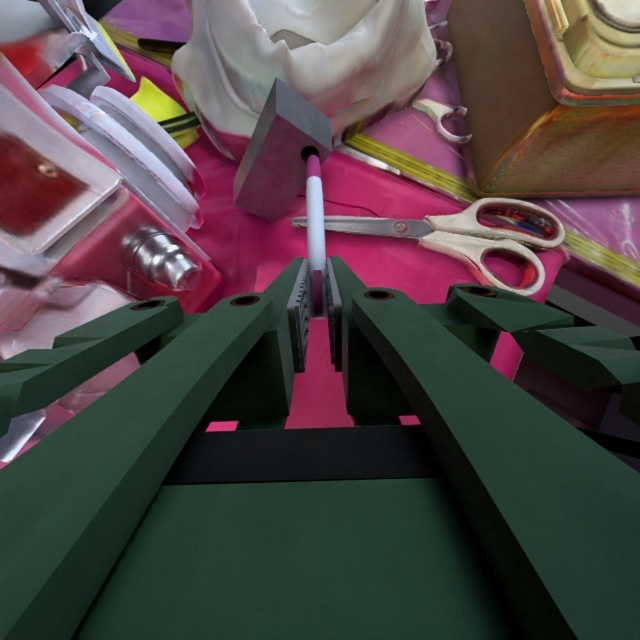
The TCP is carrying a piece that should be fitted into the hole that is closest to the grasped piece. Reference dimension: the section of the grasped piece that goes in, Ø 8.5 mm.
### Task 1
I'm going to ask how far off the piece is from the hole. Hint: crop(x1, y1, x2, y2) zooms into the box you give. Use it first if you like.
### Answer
crop(270, 140, 370, 240)
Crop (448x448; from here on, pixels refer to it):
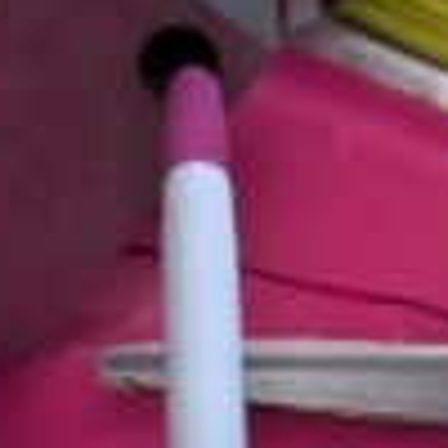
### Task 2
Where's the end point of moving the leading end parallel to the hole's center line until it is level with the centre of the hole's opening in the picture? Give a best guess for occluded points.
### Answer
(192, 63)
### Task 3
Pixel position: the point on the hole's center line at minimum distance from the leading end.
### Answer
(179, 82)
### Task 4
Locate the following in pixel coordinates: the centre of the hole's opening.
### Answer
(178, 65)
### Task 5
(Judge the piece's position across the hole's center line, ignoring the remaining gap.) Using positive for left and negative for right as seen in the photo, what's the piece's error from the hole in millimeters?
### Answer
-1.8 mm
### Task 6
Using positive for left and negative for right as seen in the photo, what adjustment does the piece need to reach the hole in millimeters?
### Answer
+1.8 mm
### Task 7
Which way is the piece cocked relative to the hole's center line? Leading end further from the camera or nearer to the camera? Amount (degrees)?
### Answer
0 degrees
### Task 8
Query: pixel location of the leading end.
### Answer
(192, 80)
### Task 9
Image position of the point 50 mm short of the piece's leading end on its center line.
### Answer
(205, 423)
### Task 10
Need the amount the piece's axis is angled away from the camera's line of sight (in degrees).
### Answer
41 degrees
